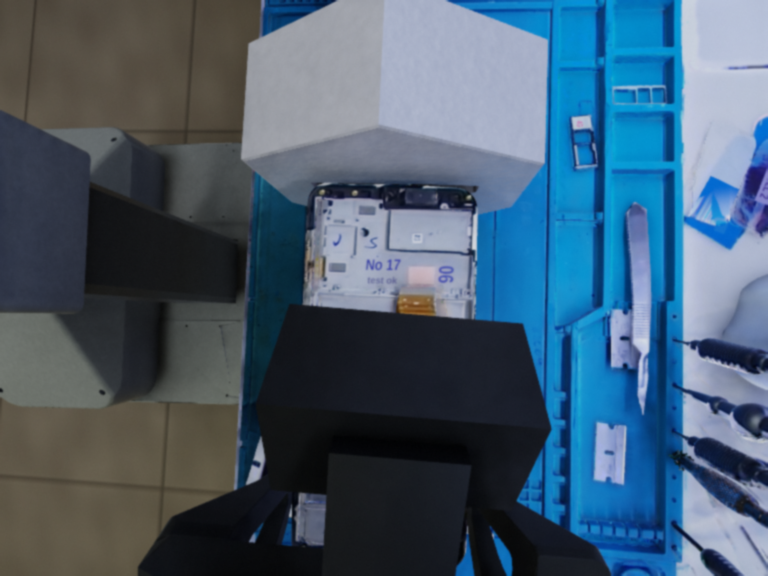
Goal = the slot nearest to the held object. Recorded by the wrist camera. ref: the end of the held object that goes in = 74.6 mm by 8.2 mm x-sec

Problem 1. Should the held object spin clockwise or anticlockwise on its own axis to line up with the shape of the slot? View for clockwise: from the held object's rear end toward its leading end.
anticlockwise
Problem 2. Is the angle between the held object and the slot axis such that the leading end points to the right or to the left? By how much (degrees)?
0°
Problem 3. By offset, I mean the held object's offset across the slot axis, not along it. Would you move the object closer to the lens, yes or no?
No
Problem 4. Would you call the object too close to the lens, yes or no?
Yes
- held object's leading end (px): [393, 185]
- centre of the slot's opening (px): [394, 187]
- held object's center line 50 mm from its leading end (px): [388, 298]
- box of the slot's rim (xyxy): [311, 182, 478, 192]
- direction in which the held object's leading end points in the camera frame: [0.04, -1.00, 0.05]
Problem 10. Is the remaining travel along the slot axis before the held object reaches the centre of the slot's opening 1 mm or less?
no
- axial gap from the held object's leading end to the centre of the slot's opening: 3.9 mm
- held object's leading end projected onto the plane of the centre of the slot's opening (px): [393, 176]
